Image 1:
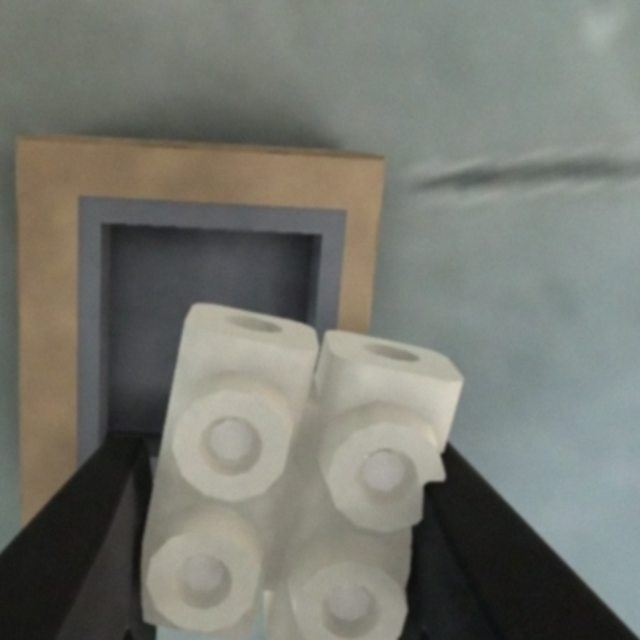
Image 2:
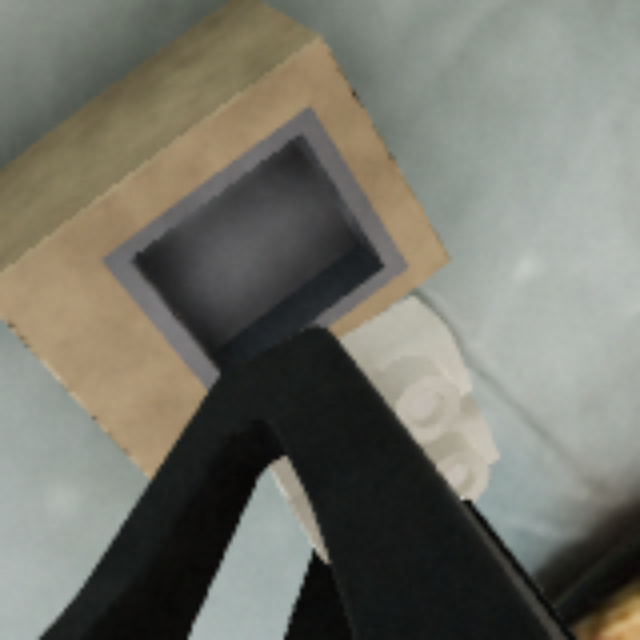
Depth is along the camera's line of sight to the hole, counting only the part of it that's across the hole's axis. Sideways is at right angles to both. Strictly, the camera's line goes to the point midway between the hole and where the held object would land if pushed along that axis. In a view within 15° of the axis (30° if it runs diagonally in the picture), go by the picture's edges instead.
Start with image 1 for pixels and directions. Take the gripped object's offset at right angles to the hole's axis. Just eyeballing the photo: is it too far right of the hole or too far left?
It's too far right.
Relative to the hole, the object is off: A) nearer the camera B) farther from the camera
B
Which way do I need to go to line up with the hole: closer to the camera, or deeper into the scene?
Closer to the camera.
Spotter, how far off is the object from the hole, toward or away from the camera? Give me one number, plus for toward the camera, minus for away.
-3.7 mm
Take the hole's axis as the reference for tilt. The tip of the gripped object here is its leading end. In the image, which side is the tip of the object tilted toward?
Right
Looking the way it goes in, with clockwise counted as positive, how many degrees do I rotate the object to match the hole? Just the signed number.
-8
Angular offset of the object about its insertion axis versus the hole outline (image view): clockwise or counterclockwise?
clockwise
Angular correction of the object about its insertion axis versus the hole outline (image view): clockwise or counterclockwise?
counterclockwise
